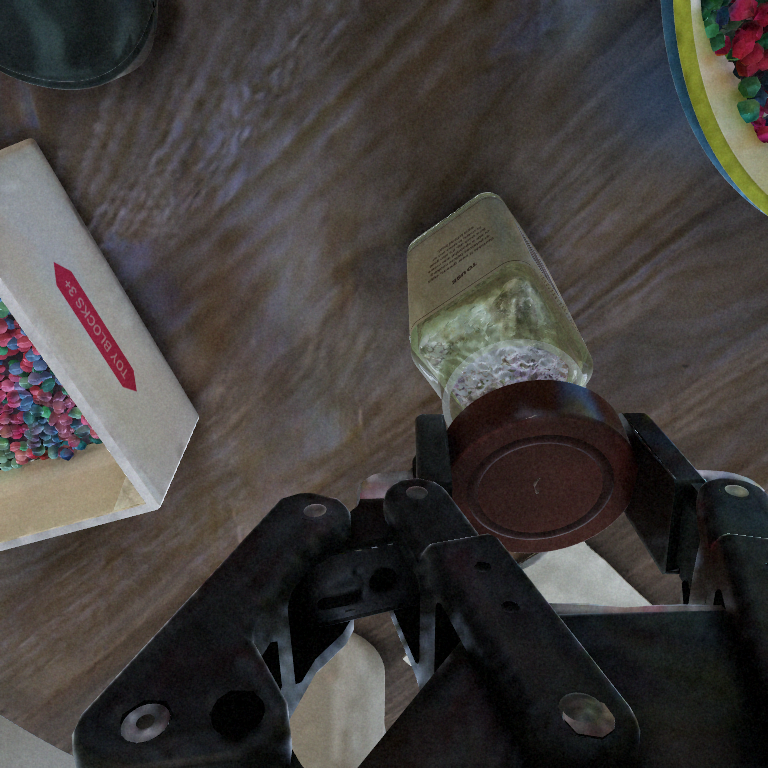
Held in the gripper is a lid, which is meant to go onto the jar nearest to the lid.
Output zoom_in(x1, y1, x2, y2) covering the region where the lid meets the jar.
zoom_in(320, 200, 650, 530)
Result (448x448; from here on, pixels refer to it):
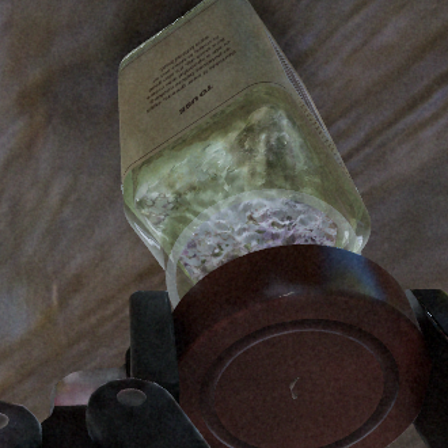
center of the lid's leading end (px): (285, 344)
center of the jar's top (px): (263, 274)
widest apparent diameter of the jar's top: 197 px
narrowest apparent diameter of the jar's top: 158 px
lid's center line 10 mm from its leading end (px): (295, 384)
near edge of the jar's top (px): (240, 192)
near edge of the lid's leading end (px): (259, 248)
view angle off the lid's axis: 44 deg
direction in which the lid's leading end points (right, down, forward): [0.01, -0.60, 0.80]
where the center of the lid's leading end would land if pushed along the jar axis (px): (268, 281)
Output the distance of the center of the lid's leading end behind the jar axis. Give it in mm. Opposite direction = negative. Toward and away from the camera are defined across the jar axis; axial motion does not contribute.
1.9
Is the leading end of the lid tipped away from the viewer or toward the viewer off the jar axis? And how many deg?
toward, 4 deg
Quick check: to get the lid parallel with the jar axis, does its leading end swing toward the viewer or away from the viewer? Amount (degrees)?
away, 4 deg
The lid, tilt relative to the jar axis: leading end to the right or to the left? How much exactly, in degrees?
right, 1 deg
